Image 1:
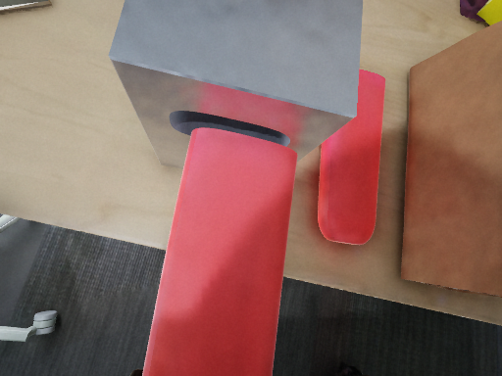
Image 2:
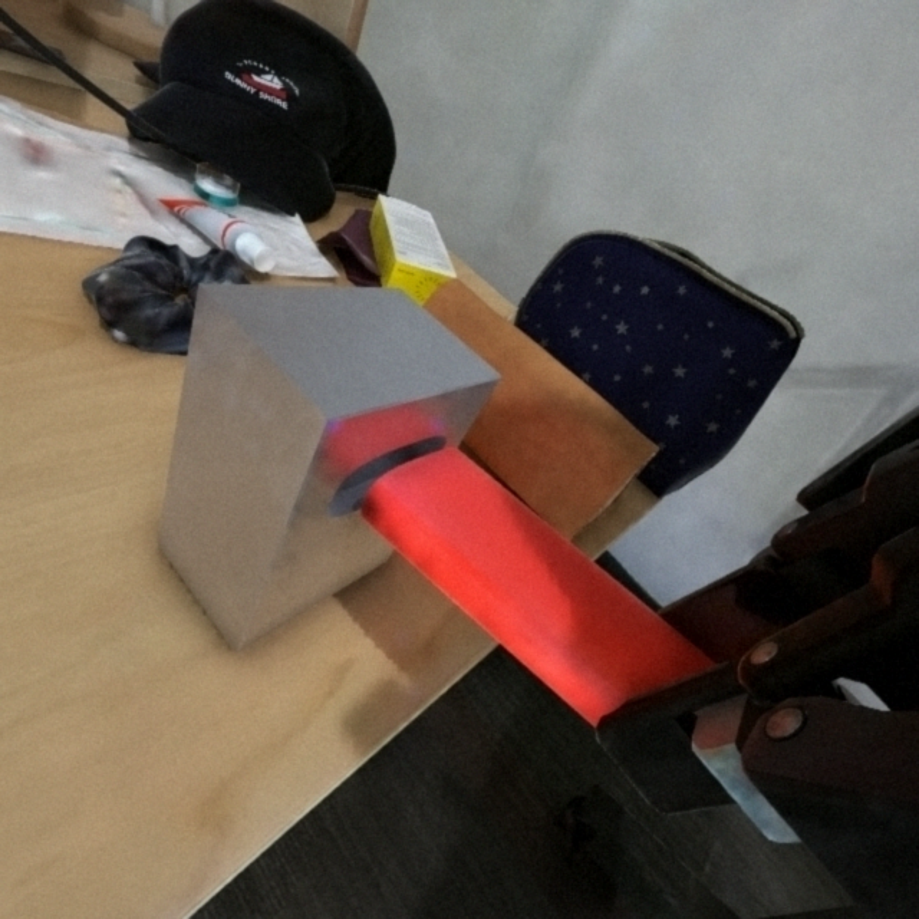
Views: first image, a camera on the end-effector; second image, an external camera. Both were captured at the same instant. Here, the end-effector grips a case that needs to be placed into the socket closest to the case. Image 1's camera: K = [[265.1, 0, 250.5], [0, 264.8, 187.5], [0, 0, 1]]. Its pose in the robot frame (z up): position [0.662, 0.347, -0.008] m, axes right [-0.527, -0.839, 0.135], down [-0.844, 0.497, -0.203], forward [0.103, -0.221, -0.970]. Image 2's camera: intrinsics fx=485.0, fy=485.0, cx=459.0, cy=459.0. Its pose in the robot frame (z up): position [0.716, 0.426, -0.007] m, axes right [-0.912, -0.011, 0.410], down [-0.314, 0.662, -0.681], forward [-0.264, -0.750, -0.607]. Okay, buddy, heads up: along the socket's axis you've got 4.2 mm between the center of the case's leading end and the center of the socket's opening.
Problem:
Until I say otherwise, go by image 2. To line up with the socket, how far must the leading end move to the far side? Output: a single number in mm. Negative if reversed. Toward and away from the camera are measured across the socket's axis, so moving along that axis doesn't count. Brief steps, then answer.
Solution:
Image 2: leading end at (414, 480), socket at (393, 473)
Image 1: leading end at (244, 148), socket at (230, 133)
Let g be the gap along the axis, d the offset away from image 2's camera, and s the offset to the right in image 2
s ≈ 3.0 mm
In image 2 it looks 6.1 mm out along the axis: 0.94 g + 0.35 d = 6.1
In image 1 it looks 6.5 mm across the axis (right is positive): 0.7 d + 0.71 s = 6.5
Solving: g = 4.2 mm, d = 6.2 mm
So: -6.2

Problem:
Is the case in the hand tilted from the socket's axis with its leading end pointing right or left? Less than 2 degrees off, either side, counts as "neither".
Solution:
left

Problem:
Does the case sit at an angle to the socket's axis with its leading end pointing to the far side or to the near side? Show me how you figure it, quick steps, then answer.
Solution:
If it were straight, the case would be seen about 72° from end-on
It's seen about 66° from end-on
Its tail end leans 72 - 66 = 6° to the near side, so its leading end points to the far side
So: far side
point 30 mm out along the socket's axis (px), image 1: (217, 208)
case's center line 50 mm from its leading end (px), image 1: (224, 280)
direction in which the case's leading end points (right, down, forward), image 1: [0.13, -0.93, 0.34]
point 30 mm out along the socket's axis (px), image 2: (462, 546)
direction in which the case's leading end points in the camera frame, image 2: [-0.73, -0.58, 0.36]
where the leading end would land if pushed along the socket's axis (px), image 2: (405, 471)
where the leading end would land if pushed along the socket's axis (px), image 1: (246, 138)
